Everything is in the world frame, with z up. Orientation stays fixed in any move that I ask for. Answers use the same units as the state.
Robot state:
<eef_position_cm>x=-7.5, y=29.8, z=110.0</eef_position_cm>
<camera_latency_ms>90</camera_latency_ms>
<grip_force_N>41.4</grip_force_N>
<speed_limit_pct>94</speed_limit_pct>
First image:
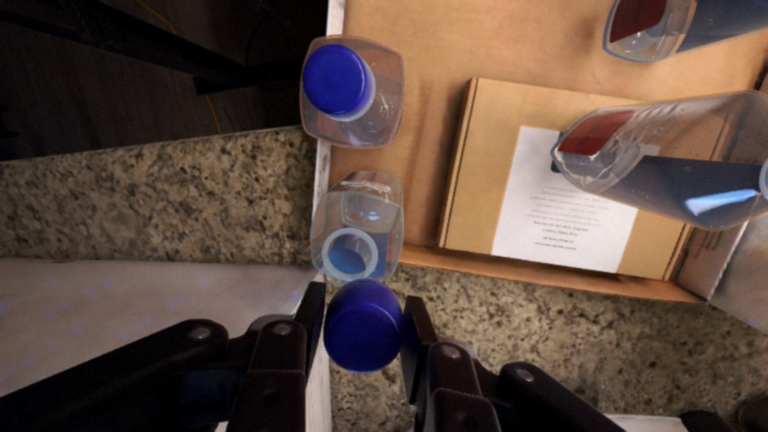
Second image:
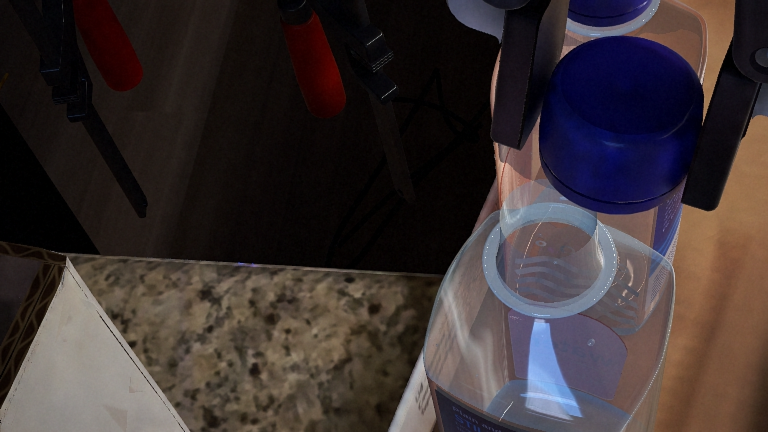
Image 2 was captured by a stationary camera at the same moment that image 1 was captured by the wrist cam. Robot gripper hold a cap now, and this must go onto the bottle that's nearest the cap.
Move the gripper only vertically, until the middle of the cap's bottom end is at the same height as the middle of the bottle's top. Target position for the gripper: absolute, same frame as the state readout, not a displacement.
x=-7.5, y=29.8, z=106.8
